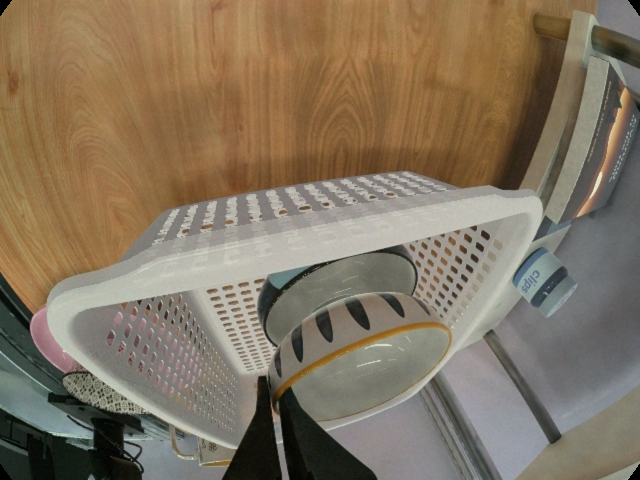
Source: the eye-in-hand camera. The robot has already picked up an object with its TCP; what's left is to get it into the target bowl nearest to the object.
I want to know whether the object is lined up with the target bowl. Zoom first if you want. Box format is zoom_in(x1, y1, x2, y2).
zoom_in(190, 170, 500, 480)
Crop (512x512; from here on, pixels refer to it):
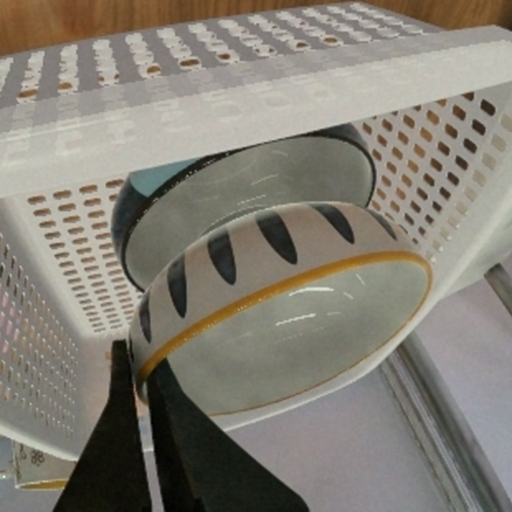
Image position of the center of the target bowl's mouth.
(257, 235)
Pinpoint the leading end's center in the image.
(247, 247)
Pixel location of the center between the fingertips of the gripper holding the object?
(135, 363)
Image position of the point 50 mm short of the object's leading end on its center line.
(293, 351)
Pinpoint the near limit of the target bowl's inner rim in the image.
(223, 155)
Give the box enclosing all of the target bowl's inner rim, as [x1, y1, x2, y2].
[127, 138, 372, 302]
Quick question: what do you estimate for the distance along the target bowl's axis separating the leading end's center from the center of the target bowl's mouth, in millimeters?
3 mm
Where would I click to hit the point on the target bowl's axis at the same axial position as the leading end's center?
(260, 241)
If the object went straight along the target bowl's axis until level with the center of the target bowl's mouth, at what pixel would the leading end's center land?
(244, 241)
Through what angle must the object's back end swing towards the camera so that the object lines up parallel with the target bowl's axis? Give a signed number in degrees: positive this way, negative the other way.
-4
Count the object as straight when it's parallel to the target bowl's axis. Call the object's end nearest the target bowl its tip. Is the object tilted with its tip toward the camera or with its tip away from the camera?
It's tilted 4° with its tip away from the camera.
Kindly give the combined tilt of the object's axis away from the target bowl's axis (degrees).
4°
